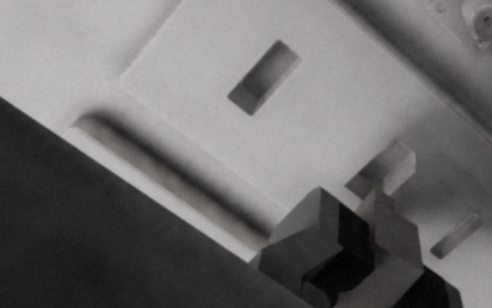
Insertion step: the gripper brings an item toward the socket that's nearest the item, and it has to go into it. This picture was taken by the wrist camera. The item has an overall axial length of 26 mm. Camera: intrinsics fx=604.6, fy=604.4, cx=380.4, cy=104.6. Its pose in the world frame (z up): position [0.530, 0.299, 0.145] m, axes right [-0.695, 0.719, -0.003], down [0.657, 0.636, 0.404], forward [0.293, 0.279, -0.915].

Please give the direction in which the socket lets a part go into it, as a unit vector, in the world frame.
[0.00, 0.00, -1.00]
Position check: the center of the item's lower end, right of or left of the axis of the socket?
left
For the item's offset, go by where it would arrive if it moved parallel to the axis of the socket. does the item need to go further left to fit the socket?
no
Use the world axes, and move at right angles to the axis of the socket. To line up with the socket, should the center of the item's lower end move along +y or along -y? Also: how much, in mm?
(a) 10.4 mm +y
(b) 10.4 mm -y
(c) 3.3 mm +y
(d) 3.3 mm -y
d
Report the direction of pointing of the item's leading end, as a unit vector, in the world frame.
[0.02, -0.02, -1.00]
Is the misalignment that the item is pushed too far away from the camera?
Yes
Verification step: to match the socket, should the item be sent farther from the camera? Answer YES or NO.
NO
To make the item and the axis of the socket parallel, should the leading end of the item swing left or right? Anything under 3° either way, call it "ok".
ok
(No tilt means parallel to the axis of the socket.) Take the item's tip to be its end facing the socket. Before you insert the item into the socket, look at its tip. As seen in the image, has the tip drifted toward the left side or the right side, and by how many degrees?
The left side, 2 degrees
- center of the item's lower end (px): (368, 218)
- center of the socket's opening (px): (383, 174)
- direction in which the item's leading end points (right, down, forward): [-0.03, -0.41, 0.91]
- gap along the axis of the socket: 6.7 mm
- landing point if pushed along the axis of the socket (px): (368, 203)
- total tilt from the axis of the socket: 2°
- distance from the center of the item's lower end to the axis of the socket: 9.4 mm
